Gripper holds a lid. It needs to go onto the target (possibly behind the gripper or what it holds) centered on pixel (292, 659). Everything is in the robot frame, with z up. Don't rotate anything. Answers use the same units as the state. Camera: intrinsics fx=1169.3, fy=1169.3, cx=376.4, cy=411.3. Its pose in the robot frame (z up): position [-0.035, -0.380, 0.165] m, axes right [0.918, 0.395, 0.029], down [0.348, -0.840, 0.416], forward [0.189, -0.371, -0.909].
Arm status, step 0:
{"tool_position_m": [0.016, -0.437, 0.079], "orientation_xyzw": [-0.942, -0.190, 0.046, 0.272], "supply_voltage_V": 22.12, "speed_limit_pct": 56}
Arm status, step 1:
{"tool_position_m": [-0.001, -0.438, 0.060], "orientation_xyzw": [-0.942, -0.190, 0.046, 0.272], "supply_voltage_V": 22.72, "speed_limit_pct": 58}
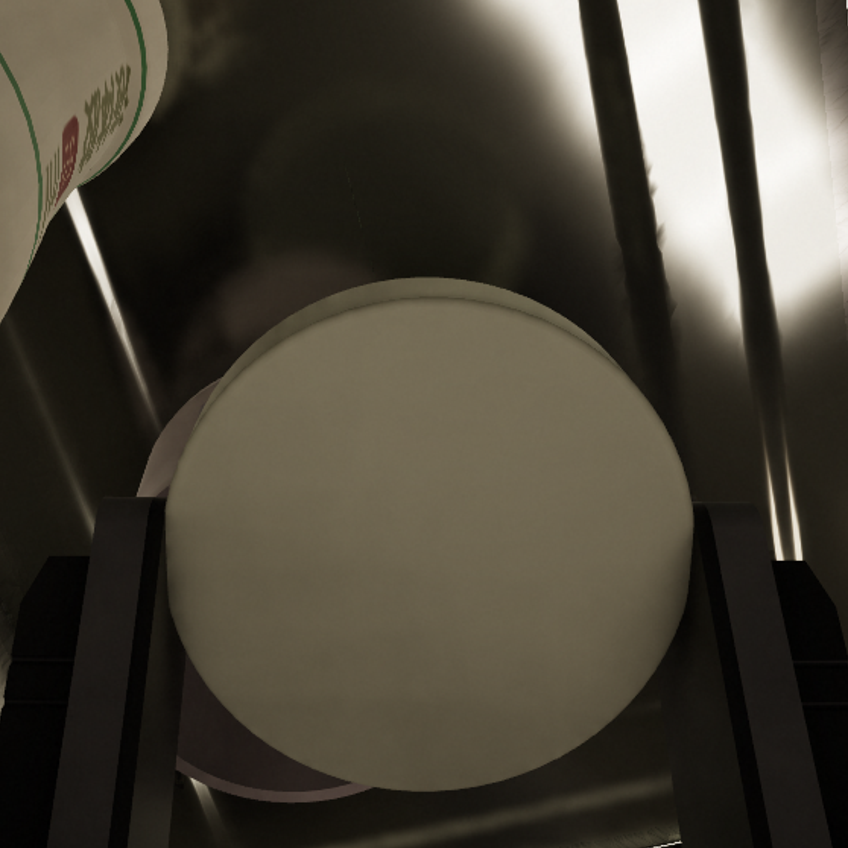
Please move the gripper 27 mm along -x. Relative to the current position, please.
[-0.027, 0.000, 0.000]
